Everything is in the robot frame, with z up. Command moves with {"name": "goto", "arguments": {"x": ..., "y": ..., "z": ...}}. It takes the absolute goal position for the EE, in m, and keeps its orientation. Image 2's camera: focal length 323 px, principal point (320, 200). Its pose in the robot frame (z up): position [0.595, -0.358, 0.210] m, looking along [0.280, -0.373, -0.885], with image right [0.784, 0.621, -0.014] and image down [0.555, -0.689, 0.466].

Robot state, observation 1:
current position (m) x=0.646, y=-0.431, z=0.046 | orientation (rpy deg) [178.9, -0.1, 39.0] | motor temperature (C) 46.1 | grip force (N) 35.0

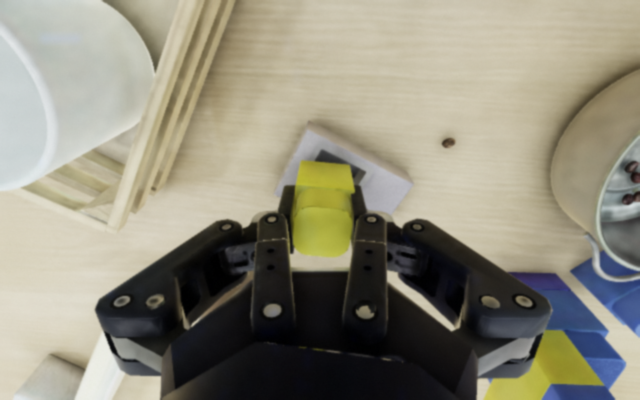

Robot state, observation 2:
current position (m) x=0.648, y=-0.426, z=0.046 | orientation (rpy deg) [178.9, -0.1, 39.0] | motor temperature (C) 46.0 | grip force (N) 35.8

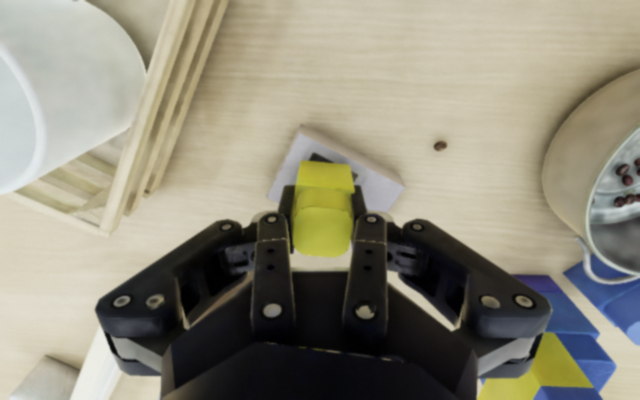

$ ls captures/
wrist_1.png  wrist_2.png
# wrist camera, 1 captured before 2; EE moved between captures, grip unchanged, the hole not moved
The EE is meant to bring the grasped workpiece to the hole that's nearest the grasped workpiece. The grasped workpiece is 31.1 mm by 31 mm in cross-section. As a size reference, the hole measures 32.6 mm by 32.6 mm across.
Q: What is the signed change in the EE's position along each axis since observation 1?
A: x=0.002, y=0.005, z=0.000
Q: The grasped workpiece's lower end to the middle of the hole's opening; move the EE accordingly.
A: {"name": "goto", "arguments": {"x": 0.649, "y": -0.426, "z": 0.045}}
